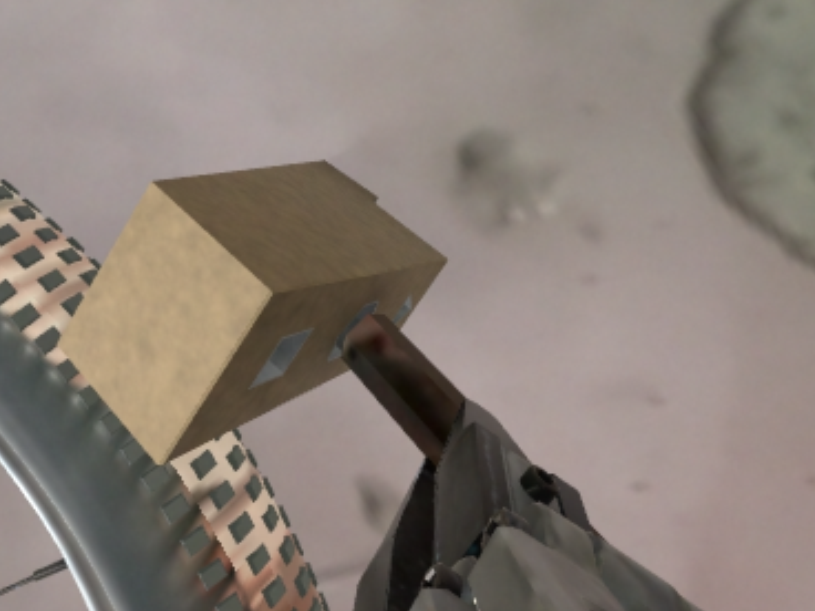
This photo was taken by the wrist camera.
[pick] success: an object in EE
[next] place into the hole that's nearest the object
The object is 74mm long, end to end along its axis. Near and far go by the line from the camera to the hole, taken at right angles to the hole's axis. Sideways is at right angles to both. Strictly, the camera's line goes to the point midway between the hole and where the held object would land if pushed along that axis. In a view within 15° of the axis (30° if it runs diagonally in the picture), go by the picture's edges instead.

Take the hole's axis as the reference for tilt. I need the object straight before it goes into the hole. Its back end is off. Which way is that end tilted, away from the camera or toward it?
Toward the camera.
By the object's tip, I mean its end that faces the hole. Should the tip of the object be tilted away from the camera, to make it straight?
No
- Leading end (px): (362, 336)
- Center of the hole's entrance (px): (353, 330)
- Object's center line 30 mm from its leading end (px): (449, 423)
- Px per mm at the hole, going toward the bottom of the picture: 4.1
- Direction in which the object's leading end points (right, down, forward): [-0.63, -0.48, 0.61]
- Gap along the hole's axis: 0.003 m
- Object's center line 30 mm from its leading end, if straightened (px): (459, 421)
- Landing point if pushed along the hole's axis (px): (355, 329)
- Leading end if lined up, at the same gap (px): (361, 337)
